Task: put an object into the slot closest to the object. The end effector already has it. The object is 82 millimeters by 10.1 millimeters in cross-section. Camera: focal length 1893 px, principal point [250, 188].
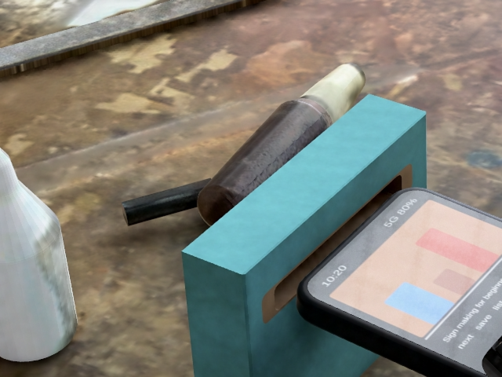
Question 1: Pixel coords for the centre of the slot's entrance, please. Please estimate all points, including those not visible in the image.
[340, 240]
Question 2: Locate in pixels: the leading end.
[347, 243]
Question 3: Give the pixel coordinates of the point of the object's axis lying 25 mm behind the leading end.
[407, 269]
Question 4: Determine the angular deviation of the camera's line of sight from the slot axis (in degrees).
62
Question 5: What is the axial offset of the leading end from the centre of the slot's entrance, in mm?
3
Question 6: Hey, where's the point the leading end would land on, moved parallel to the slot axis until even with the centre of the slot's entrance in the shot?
[339, 241]
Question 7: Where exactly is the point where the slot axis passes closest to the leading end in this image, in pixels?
[348, 243]
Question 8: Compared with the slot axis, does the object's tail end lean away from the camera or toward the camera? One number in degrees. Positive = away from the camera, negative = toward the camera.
4
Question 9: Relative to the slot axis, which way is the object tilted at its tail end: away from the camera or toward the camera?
away
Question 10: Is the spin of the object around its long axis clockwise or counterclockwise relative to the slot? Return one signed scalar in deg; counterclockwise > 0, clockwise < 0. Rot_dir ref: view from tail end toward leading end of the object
-1
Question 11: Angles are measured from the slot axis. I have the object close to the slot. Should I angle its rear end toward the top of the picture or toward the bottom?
Top
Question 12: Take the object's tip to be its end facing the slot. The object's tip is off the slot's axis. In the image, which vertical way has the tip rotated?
Up
